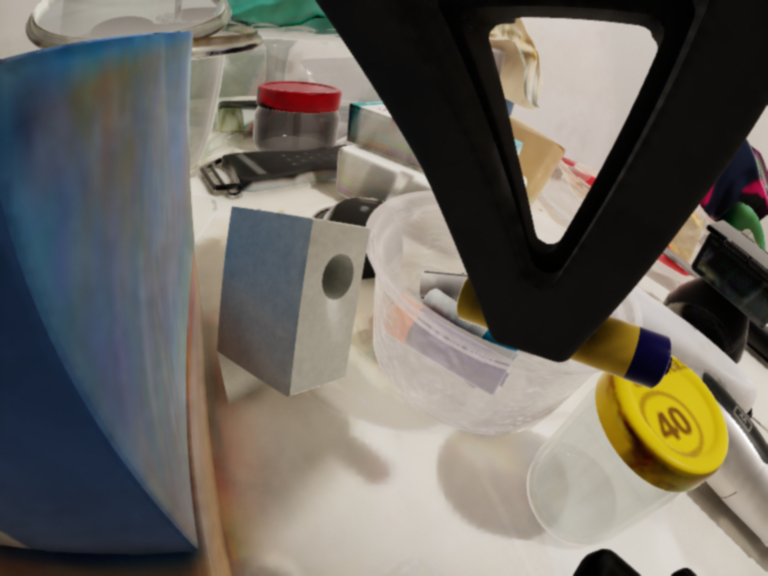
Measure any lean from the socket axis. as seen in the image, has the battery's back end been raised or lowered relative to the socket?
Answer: it's been lowered.
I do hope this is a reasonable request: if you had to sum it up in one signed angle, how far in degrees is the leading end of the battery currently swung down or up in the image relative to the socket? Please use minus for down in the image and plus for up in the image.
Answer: +3°
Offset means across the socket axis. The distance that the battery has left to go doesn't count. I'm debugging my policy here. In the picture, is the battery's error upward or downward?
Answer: Upward
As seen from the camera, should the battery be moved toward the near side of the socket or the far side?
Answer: near
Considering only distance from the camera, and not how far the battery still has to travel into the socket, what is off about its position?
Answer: It is too far from the camera
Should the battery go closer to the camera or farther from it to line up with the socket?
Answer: Closer
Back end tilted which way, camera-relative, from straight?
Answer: Away from the camera.
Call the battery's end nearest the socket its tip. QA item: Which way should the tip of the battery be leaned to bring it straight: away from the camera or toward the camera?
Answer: The tip should be leaned 2° away from the camera.
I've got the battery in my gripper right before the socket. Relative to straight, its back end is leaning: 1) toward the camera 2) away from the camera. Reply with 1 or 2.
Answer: 2
